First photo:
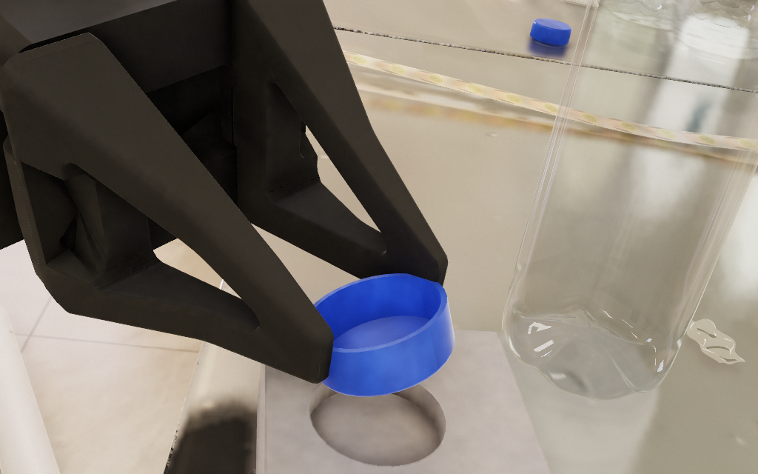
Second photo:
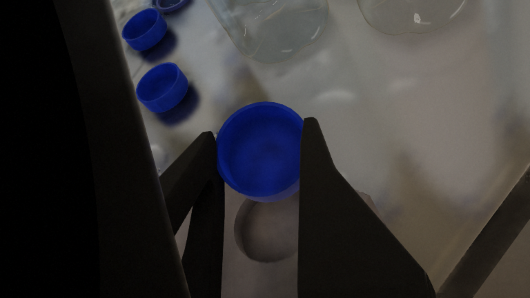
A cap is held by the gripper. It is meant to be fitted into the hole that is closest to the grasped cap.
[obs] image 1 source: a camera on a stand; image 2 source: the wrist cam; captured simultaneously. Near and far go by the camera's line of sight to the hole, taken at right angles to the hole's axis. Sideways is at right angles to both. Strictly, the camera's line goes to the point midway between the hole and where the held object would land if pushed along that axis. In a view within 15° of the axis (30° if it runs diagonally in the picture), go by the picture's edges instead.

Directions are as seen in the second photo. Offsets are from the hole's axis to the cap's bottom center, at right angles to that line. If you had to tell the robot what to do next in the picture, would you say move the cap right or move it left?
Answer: I'd say move it left.
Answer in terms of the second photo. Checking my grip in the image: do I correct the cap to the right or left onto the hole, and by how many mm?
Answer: Left, 12.1 mm
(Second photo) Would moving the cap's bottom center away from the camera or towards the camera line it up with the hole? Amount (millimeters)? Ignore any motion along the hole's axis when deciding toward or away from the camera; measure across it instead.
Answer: 0.0 mm
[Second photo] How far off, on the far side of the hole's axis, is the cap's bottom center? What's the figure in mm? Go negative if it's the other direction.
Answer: 0.0
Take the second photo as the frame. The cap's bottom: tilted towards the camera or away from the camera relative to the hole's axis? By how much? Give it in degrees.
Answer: 22° away
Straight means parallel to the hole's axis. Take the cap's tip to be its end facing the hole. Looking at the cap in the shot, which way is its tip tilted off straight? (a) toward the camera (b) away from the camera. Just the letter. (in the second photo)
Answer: b
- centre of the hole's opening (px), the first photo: (378, 414)
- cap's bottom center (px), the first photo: (385, 356)
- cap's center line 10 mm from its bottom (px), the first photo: (374, 314)
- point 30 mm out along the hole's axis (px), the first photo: (399, 309)
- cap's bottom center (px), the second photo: (269, 157)
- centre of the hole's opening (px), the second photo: (274, 219)
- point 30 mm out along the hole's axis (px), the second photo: (235, 176)
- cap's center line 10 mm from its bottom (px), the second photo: (262, 148)
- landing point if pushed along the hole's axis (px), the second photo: (299, 197)
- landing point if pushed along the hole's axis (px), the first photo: (366, 450)
